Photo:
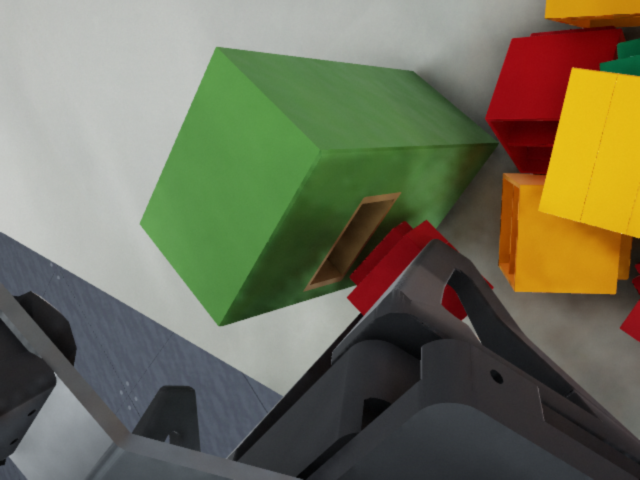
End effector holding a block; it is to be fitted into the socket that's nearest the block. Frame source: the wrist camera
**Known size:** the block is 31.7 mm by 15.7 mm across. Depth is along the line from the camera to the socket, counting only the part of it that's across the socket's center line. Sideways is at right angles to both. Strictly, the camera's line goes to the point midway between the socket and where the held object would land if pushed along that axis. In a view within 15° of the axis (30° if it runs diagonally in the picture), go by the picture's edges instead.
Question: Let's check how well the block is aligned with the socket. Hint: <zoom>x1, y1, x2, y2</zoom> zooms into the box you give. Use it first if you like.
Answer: <zoom>260, 150, 450, 340</zoom>
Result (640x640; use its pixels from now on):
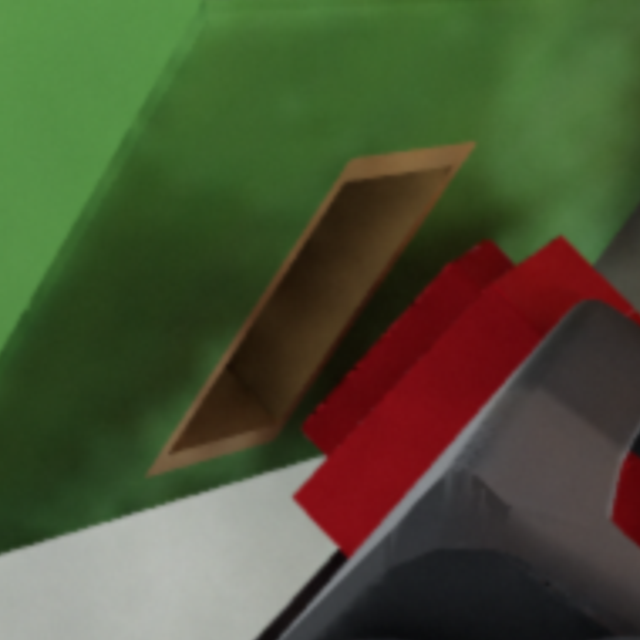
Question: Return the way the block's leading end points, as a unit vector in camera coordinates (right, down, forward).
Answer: [-0.68, -0.71, 0.17]
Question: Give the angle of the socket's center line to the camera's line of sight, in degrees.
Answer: 68.3
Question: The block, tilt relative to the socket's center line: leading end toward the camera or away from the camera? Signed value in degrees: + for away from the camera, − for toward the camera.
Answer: -13.8
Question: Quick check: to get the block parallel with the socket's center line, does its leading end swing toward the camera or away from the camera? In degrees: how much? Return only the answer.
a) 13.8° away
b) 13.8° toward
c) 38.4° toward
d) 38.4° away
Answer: a
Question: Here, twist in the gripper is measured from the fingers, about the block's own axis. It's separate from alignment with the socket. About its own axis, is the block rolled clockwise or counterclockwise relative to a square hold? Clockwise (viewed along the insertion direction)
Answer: Counterclockwise
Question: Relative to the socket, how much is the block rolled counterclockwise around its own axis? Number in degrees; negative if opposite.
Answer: 2.1
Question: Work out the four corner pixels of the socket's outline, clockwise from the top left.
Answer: x=344, y=181, x=453, y=165, x=278, y=423, x=166, y=455
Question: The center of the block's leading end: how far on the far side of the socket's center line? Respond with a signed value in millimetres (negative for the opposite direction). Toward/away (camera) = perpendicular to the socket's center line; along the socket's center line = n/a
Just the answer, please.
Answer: 10.9
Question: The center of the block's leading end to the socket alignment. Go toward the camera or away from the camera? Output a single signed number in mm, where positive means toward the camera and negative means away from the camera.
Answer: 10.9
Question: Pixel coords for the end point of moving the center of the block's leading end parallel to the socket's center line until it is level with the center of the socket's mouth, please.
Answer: x=370, y=312
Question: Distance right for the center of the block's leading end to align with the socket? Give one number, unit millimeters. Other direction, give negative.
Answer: -4.0
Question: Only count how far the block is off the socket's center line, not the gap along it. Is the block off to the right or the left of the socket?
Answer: It's off to the right.
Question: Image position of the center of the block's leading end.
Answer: x=390, y=333
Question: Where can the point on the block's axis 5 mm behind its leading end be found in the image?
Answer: x=428, y=372
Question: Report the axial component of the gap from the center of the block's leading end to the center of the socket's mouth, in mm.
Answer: 2.9
